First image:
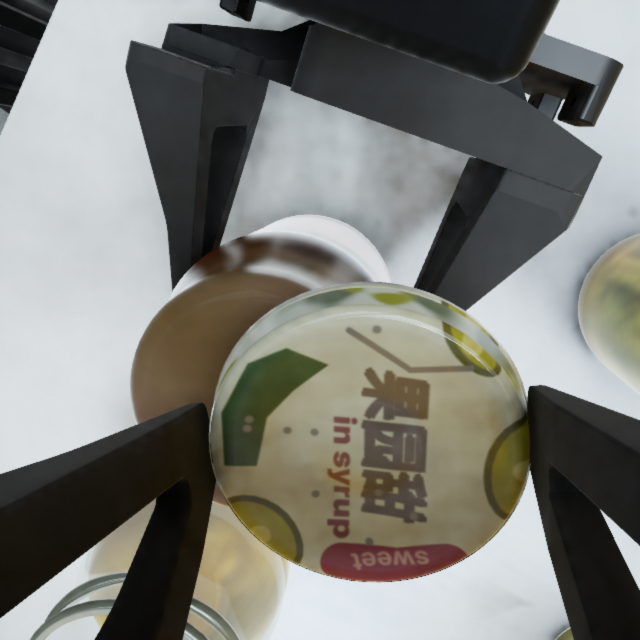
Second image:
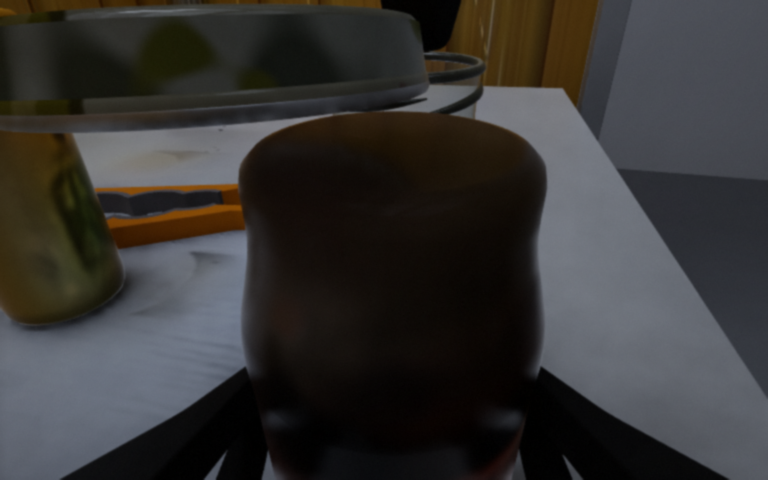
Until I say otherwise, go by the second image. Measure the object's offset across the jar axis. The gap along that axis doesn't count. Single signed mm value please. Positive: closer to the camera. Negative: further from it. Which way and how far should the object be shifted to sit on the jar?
-3.5

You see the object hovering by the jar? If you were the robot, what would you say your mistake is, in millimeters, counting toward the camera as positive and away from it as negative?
+3.5 mm

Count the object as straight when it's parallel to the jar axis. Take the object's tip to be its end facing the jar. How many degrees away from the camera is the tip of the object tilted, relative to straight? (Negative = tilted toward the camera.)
-7°

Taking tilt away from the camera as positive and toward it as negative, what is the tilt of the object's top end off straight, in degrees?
+7°

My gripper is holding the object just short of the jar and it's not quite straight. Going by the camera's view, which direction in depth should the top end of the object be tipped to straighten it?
Toward the camera

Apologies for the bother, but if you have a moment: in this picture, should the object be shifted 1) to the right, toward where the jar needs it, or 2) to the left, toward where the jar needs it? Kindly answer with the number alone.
1

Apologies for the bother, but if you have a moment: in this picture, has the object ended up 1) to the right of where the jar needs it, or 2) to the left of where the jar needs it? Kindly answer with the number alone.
2

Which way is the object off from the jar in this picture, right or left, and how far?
Left, 24.6 mm
